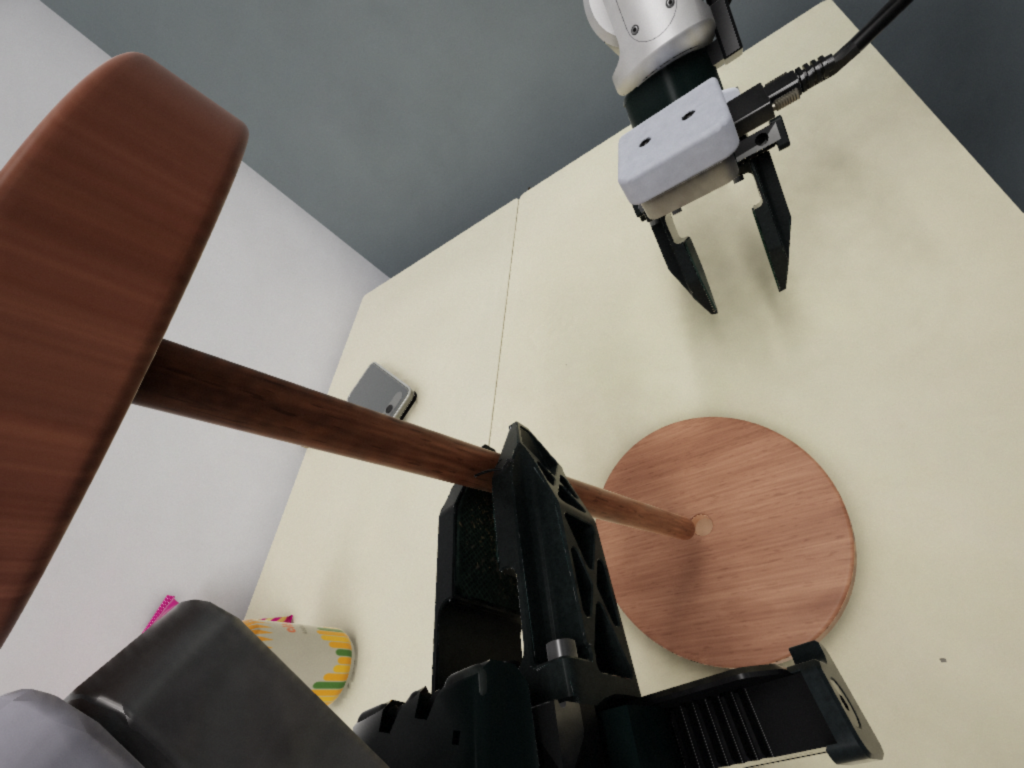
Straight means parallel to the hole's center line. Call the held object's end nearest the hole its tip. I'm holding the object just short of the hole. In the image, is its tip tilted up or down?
Up
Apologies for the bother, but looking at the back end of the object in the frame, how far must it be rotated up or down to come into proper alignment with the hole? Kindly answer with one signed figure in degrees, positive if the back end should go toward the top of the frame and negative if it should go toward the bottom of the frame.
+6.6°
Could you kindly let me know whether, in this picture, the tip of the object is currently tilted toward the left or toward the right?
The tip is tilted toward the right.
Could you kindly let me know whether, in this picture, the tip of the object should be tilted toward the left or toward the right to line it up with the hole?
The tip should be tilted toward the left.
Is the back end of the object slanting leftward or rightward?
It slants leftward.
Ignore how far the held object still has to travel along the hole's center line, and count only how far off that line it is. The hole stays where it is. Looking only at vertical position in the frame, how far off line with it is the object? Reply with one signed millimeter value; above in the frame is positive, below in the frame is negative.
-10.9 mm
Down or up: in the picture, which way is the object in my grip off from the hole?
down
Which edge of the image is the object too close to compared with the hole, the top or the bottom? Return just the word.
bottom
